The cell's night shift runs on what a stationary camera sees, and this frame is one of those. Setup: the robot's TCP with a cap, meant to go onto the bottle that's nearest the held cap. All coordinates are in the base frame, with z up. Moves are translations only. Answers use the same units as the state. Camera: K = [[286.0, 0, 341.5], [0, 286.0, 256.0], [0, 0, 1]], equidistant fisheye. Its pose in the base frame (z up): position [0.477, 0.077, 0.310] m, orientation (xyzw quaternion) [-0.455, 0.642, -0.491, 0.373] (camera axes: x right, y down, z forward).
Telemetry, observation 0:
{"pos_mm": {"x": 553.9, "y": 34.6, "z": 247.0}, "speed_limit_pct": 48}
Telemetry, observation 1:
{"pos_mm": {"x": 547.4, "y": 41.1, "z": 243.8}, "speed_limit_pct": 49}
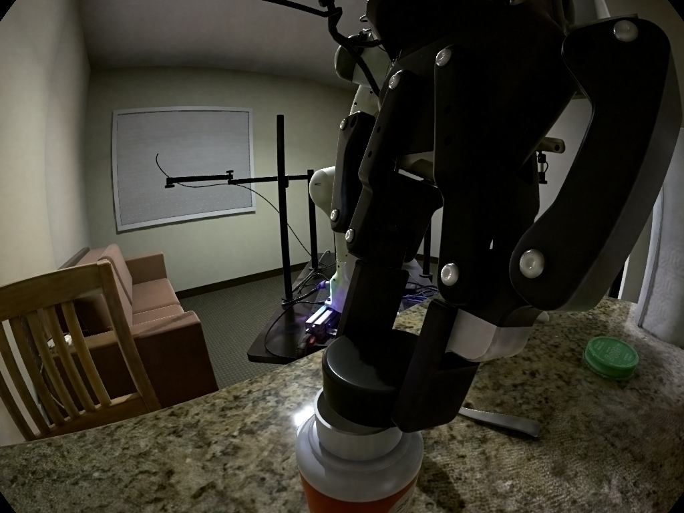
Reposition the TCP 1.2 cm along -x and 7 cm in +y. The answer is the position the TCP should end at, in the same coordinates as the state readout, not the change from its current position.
{"x": 535.4, "y": 111.1, "z": 243.8}

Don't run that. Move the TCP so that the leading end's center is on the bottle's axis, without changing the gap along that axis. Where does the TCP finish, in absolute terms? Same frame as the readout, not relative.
{"x": 546.2, "y": 49.5, "z": 243.8}
